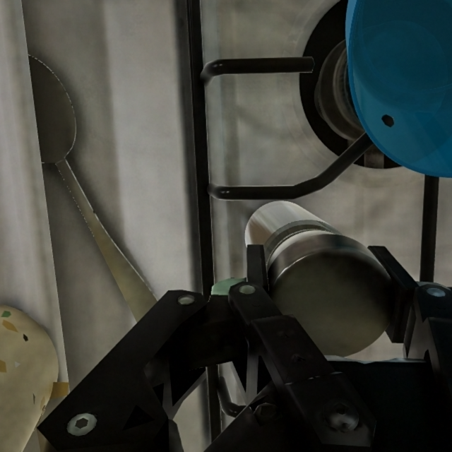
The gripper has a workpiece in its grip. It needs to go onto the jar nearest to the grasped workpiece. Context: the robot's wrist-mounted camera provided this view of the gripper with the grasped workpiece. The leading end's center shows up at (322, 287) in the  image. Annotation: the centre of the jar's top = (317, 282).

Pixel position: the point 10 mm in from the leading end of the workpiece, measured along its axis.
(328, 301)

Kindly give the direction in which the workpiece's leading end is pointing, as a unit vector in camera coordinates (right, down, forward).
[0.02, -0.35, 0.94]

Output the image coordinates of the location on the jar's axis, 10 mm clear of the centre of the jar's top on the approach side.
(324, 291)

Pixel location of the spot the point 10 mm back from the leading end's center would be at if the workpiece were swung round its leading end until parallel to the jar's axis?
(330, 297)

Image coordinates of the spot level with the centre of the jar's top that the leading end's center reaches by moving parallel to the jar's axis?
(318, 282)

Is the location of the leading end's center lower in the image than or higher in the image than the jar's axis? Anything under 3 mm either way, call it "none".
none

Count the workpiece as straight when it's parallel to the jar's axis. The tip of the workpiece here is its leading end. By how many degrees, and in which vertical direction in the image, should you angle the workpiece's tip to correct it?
10° down

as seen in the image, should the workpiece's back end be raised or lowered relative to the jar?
it should be raised.

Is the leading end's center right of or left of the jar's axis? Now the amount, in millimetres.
right, 0.4 mm

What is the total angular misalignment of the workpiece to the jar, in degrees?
10°
